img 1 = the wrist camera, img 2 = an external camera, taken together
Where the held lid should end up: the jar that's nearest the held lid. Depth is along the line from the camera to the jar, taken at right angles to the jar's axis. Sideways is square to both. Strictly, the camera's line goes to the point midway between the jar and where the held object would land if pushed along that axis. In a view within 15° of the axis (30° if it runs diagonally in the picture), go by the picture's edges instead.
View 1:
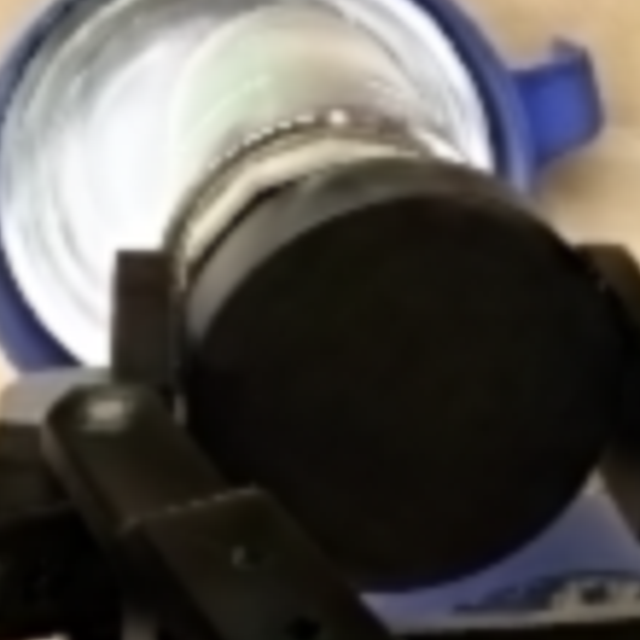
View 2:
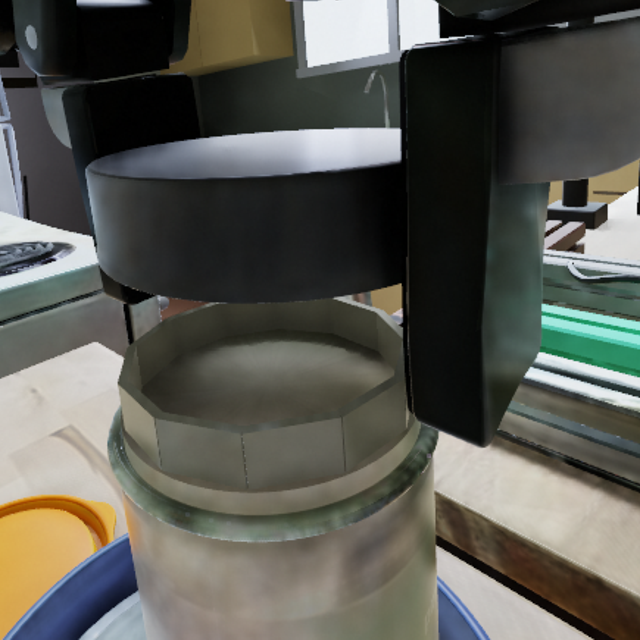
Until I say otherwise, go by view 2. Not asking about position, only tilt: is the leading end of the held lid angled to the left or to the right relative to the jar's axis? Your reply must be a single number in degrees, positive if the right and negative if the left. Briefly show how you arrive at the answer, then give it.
Leading end at x=277, y=231
10 mm back along its center line: x=273, y=163
If it were straight, that would be at x=271, y=162
The difference has a component of 1.8 px to the right
At about 7.16 px/mm, that's 1.8 / 7.16 = 0.3 mm
Its rear end leans asin(0.3 / 10) = 2° that way, so its leading end points to the left
Answer: -2
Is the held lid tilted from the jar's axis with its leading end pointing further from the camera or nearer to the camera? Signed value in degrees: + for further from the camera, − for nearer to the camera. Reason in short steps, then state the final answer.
If it were straight, the held lid would be seen about 77° from end-on
It's seen about 74° from end-on
Its rear end leans 77 - 74 = 3° nearer to the camera, so its leading end points further from the camera
Answer: 3
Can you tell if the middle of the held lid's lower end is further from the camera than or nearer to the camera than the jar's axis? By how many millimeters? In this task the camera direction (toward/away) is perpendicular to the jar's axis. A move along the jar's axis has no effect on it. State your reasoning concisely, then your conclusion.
View 2: leading end at x=277, y=231, jar at x=264, y=342
View 1: leading end at x=389, y=360, jar at x=345, y=317
Let g be the gap along the axis, d the offset away from view 2's camera, and s the offset to the right in view 2
s ≈ 3.6 mm
In view 2 it looks 15.2 mm out along the axis: 0.9 g + 0.43 d - 0.01 s = 15.2
In view 1 it looks 6.3 mm out along the axis: 0.4 g - 0.83 d - 0.39 s = 6.3
Solving: g = 17.4 mm, d = -0.9 mm
Answer: 0.9 mm nearer
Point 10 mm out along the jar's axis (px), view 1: x=353, y=348
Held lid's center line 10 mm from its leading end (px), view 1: x=405, y=398
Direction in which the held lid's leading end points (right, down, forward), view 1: [0.04, -0.30, 0.95]
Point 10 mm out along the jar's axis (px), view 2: x=257, y=280
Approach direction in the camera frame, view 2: [0.10, 0.98, 0.20]
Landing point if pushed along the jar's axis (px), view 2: x=287, y=343
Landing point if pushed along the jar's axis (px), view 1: x=371, y=304
